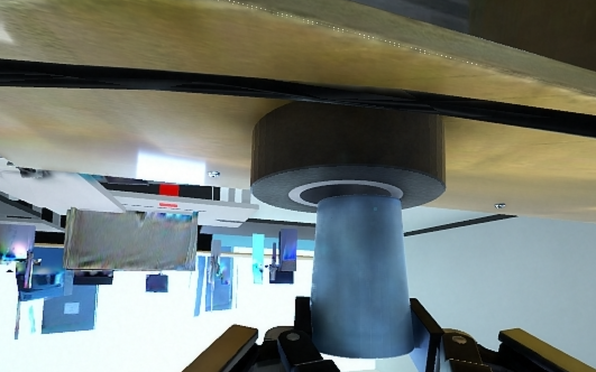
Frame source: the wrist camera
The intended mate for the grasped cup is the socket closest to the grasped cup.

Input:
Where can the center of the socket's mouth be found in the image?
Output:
(344, 196)

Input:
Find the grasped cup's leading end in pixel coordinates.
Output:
(358, 201)

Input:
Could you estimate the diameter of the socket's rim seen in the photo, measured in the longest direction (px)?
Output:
91

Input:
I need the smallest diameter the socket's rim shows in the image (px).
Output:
23

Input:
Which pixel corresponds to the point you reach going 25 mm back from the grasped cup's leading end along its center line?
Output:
(358, 255)

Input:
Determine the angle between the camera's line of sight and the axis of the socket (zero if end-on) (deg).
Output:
76.0

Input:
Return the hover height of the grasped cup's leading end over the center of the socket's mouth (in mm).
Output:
1.9

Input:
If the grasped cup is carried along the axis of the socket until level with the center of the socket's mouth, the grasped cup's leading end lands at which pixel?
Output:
(358, 197)

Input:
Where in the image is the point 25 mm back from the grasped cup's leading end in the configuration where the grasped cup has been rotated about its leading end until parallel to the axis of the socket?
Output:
(357, 255)

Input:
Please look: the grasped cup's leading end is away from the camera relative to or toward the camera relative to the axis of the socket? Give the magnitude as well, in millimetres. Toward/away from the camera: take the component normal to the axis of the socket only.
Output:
2.0 mm away

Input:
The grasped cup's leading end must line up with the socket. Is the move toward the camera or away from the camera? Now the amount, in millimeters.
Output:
2.0 mm toward

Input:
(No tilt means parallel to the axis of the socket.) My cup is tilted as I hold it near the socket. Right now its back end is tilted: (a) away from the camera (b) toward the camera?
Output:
a

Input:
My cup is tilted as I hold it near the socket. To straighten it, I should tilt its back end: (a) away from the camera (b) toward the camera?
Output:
b

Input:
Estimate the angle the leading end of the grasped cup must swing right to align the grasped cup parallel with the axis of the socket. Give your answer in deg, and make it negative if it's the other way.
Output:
0.8

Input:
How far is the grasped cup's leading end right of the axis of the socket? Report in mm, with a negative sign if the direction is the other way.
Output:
6.3

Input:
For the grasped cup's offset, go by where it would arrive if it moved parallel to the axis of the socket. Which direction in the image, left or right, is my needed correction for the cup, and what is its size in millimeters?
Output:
Left, 6.3 mm
